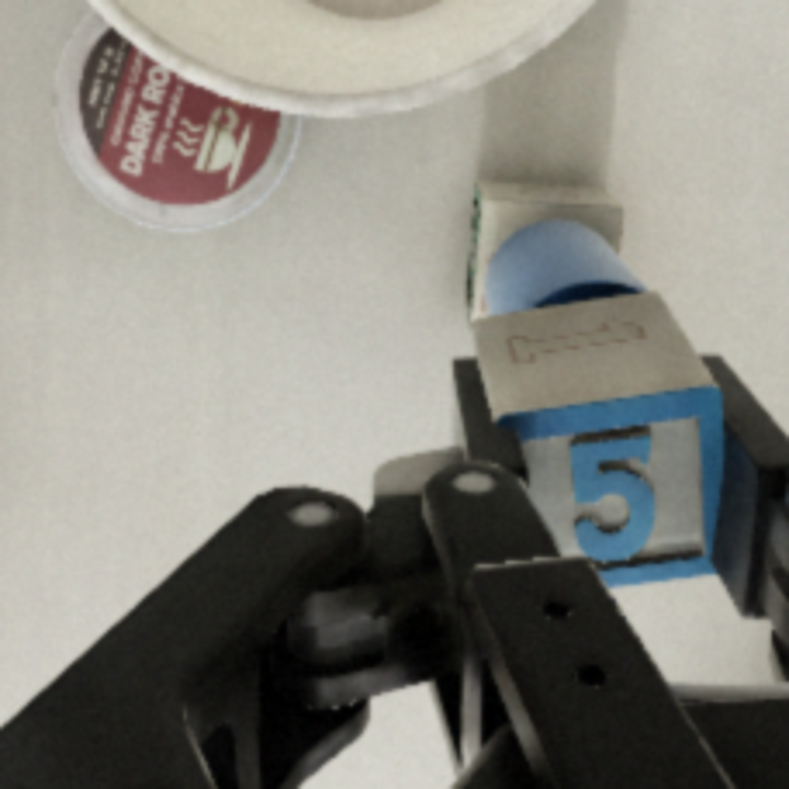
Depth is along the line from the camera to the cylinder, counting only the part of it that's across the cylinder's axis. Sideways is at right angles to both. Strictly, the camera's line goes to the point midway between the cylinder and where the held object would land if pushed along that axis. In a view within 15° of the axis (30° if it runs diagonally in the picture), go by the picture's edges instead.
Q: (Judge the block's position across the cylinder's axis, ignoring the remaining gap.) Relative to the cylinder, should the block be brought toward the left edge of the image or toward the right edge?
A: It should be brought toward the right edge.
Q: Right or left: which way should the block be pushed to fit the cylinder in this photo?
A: It should be pushed to the right.
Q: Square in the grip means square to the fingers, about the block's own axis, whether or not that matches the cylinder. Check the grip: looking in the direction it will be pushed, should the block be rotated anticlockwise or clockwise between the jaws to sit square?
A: It should be rotated clockwise between the jaws.
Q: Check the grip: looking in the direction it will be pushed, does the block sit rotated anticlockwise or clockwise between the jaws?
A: It sits rotated anticlockwise between the jaws.
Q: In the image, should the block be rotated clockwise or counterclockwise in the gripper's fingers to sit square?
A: clockwise
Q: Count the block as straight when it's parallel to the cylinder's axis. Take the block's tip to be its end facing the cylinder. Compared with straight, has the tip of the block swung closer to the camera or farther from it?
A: closer
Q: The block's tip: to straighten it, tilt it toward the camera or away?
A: Away, by 11°.
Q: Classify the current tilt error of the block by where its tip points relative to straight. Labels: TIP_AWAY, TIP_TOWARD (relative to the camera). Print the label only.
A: TIP_TOWARD
